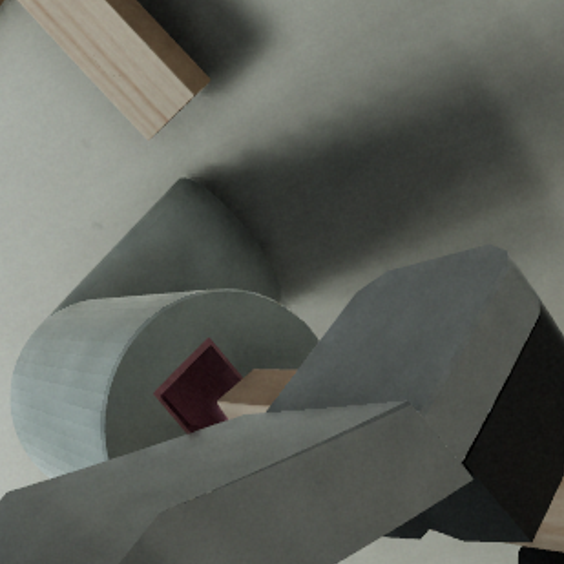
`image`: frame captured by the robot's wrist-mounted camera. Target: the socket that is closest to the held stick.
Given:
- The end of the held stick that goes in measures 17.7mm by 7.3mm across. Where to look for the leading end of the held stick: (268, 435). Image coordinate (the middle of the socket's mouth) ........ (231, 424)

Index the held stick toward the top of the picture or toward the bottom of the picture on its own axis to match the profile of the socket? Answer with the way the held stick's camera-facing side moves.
down
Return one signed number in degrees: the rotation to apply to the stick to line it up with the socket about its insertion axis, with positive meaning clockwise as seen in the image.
-7
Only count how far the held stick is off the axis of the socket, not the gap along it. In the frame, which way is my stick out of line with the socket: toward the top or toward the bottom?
bottom
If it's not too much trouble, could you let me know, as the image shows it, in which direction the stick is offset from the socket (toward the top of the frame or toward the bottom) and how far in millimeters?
Toward the bottom of the frame, 1 mm
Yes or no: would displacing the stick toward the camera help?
Yes
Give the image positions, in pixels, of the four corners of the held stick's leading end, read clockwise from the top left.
(215, 401), (253, 368), (319, 467), (284, 500)
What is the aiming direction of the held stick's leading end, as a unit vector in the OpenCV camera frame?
[-0.58, 0.19, 0.79]
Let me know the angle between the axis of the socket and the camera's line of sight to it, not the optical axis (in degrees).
28°
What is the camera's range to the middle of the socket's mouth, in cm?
12.9 cm
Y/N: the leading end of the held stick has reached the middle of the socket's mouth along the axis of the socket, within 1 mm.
no
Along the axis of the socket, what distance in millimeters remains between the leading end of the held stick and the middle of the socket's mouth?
8 mm
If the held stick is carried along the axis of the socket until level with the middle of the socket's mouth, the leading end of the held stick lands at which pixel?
(241, 430)
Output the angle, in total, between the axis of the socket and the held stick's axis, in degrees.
2°
